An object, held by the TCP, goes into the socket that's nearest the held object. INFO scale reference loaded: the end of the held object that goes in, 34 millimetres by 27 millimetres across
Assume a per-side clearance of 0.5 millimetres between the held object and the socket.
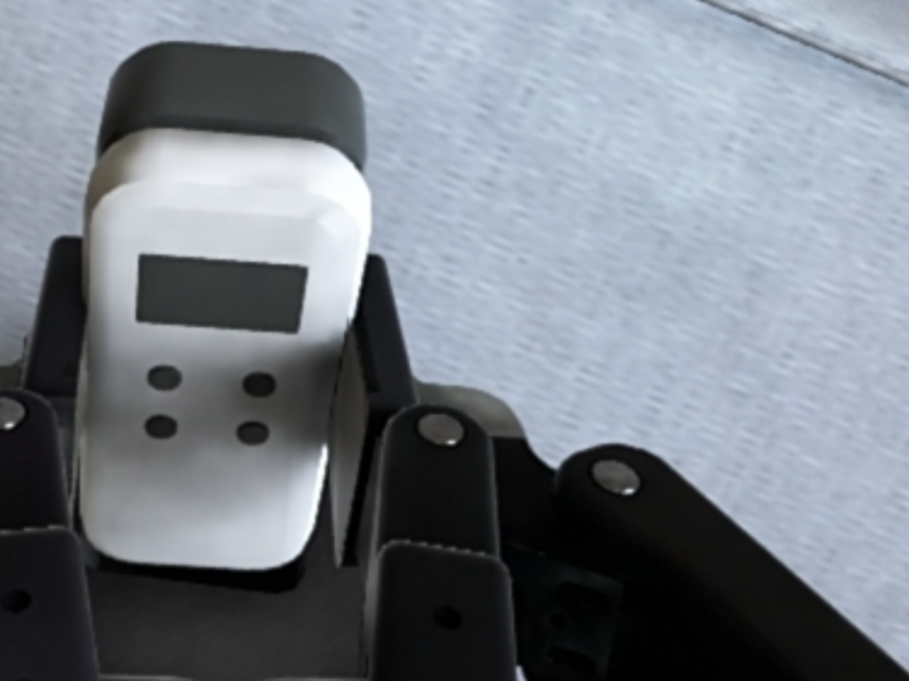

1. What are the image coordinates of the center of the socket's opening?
[200, 503]
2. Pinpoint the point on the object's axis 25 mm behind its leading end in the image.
[209, 391]
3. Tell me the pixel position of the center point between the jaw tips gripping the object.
[211, 306]
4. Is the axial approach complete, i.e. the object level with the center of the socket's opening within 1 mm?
no
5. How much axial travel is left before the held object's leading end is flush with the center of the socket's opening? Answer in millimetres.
6.3 mm
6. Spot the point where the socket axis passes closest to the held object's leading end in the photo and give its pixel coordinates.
[203, 476]
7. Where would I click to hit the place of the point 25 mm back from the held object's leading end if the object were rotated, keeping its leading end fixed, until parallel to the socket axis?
[209, 376]
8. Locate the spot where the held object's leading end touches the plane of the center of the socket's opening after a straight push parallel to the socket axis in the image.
[196, 520]
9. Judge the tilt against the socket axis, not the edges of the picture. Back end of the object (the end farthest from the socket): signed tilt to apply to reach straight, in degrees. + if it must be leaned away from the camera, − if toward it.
6°
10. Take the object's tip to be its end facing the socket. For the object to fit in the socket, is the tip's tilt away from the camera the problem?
Yes
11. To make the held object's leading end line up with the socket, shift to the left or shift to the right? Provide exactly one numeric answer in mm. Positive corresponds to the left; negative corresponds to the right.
-0.5
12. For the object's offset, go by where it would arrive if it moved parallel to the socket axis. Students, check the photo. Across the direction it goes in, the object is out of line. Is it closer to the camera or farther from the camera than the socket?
Closer
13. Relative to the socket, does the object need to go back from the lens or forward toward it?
Back from the lens, 3.1 mm.
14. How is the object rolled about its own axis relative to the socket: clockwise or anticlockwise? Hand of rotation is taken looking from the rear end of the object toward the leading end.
anticlockwise
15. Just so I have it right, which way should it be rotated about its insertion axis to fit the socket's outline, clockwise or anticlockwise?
Clockwise
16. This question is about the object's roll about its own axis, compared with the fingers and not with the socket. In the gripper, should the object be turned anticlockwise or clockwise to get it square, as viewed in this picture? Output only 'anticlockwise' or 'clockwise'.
anticlockwise
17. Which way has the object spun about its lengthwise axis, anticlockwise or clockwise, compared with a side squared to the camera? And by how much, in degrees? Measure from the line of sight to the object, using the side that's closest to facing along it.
1° anticlockwise
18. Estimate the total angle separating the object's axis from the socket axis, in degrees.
6
